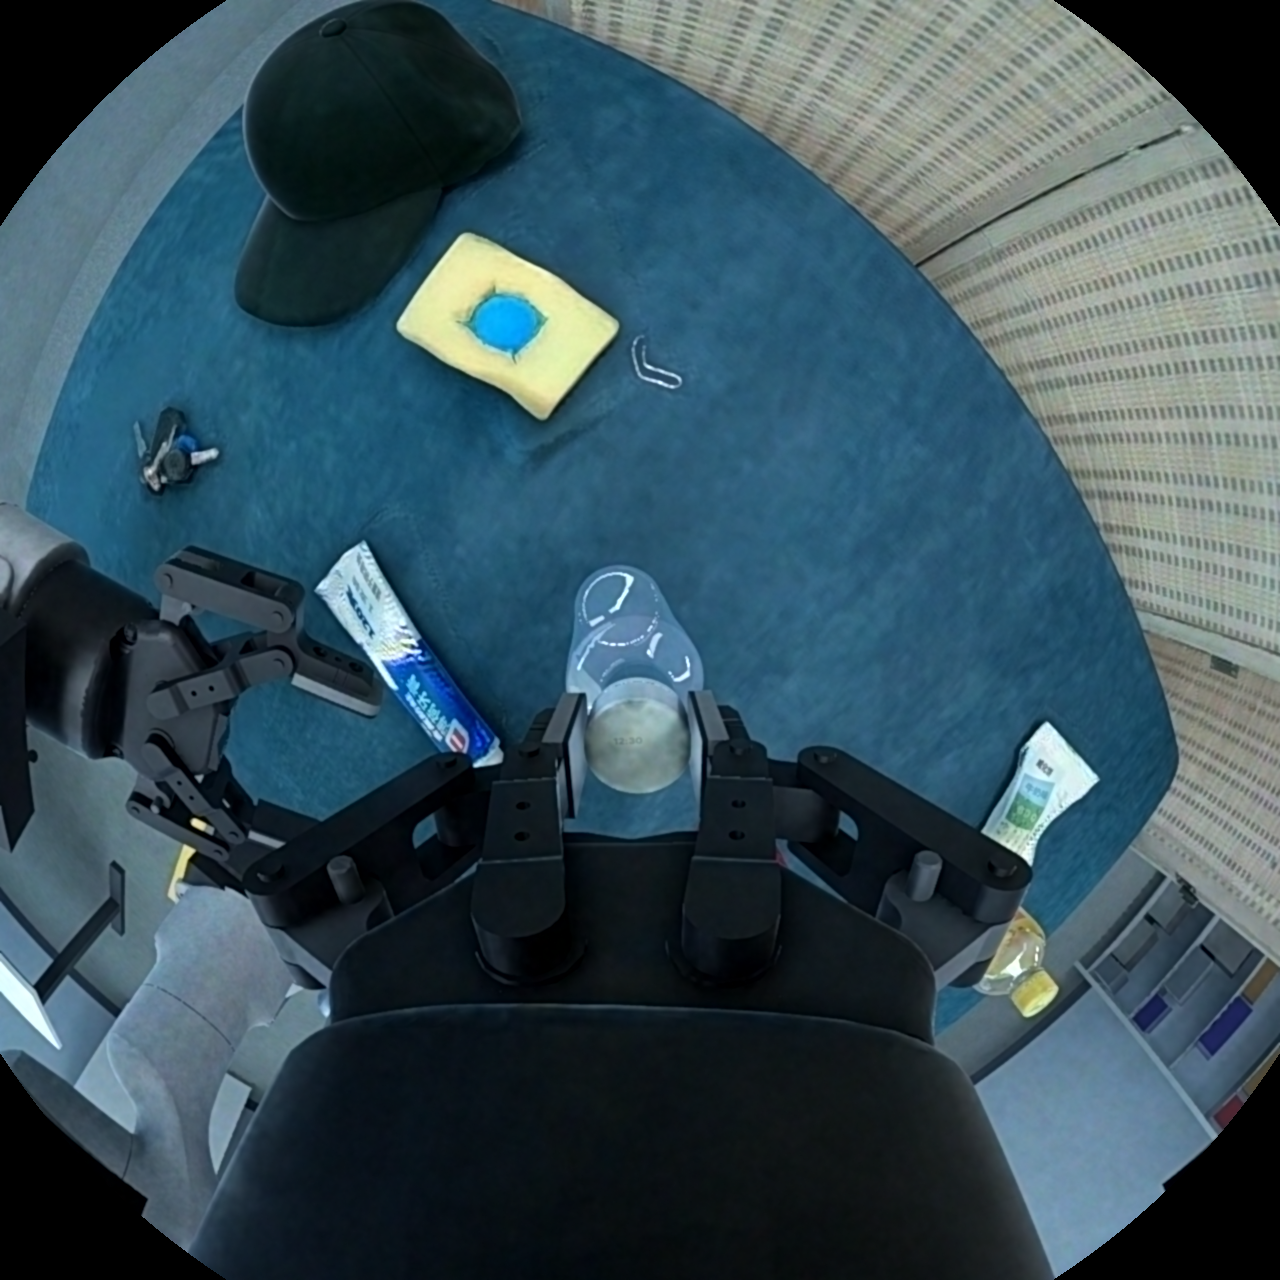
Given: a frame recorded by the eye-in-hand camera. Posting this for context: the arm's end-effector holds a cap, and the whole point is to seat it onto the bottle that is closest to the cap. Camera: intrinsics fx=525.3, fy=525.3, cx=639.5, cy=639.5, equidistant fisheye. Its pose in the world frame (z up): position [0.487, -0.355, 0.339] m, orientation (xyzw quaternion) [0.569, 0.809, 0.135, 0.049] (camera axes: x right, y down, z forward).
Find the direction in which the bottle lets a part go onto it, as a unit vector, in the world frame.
[0.00, 0.00, -1.00]
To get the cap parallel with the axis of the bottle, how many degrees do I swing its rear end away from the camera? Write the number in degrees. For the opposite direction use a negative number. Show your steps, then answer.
If it were straight, the cap would be seen about 25° from end-on
It's seen about 26° from end-on
Its rear end leans 26 - 25 = 1° further from the camera, so its leading end points nearer to the camera
Answer: -1
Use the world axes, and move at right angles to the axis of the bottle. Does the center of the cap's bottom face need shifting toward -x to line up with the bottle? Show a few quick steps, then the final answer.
Move to the right ≈ 1.7 mm, along [-0.50, 0.87, 0.00]
Move further from the camera ≈ 2.6 mm, along [0.87, 0.50, 0.00]
x: 1.7 × -0.5 + 2.6 × 0.87 = 1.4 mm
Answer: no
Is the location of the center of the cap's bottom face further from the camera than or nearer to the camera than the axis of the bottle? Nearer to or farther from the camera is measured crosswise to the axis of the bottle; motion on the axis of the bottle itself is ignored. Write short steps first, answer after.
Leading end at [638, 723], bottle at [640, 710]
Gap along the axis ≈ 15.8 mm
Pushed straight on, it lands at [634, 704]
Its miss has a component of 7.0 px nearer to the camera
Scale that way ≈ 2.65 px/mm
Offset = 7.0 / 2.65 = 2.6 mm
Answer: nearer
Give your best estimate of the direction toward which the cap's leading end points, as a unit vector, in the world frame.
[-0.04, 0.08, -1.00]
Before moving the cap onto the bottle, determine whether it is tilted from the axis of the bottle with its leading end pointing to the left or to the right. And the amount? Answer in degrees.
5 deg right
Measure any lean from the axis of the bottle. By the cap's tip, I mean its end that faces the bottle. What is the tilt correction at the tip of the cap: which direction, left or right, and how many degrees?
Left, 5°
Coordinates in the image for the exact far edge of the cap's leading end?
[645, 765]
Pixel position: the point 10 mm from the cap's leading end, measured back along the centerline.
[637, 738]
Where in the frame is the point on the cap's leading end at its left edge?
[589, 730]
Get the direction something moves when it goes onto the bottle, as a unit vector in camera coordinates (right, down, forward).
[-0.07, -0.27, 0.96]
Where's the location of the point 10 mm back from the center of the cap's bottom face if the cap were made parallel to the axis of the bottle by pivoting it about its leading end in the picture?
[640, 737]
